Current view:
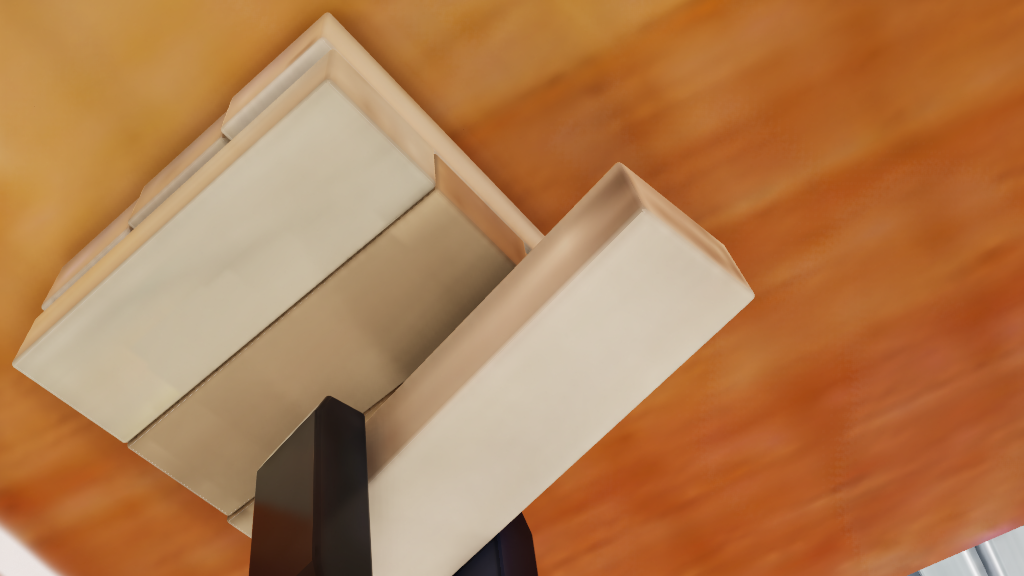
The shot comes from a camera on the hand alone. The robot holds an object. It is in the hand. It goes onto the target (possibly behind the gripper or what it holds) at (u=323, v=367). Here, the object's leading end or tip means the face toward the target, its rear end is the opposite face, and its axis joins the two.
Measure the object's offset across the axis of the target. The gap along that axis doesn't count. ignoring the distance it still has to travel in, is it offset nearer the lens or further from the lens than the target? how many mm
nearer the lens, 9 mm
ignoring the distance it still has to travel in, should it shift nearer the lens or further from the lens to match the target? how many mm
further from the lens, 9 mm
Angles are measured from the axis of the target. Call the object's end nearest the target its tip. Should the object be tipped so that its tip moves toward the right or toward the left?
Its tip should move toward the right.
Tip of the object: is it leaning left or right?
Left.
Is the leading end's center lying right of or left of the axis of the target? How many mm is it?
right, 30 mm
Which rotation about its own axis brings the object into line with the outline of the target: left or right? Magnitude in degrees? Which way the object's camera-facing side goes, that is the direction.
right, 8°
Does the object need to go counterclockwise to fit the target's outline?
No
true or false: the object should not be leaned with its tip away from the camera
false
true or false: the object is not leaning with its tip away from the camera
true
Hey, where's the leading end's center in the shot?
(507, 367)
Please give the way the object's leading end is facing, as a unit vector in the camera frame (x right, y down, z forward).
[-0.15, -0.54, 0.83]
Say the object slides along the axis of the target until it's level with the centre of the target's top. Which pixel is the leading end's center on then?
(500, 321)
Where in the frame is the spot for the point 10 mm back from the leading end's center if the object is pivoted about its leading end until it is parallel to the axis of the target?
(513, 406)
